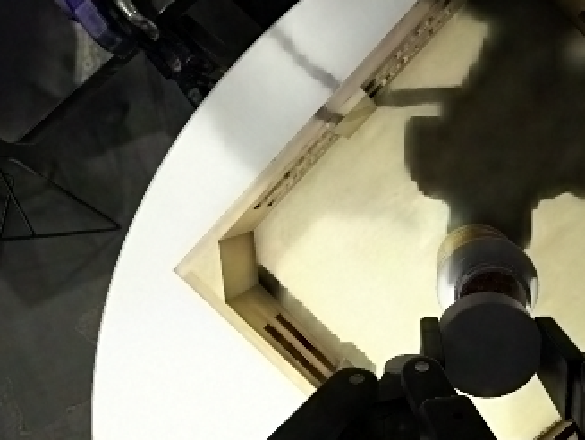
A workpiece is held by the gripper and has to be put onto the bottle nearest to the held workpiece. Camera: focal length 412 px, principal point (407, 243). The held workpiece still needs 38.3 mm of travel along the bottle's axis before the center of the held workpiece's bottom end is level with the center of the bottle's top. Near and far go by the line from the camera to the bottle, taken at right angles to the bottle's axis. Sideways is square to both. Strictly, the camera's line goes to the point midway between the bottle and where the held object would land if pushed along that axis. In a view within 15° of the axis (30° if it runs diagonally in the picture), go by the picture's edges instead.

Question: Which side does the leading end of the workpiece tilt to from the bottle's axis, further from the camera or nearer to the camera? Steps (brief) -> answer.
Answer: Leading end at (484, 338)
10 mm back along its center line: (489, 351)
If it were straight, that would be at (487, 348)
The difference has a component of 2.9 px further from the camera
At about 2.52 px/mm, that's 2.9 / 2.52 = 1.2 mm
Its back end leans asin(1.2 / 10) = 7° that way, so its leading end points nearer to the camera
So: Nearer
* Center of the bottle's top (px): (494, 302)
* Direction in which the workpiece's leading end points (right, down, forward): [0.00, -0.25, 0.97]
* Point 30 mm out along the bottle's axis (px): (504, 324)
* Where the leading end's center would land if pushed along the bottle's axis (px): (475, 308)
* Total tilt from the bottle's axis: 7 deg
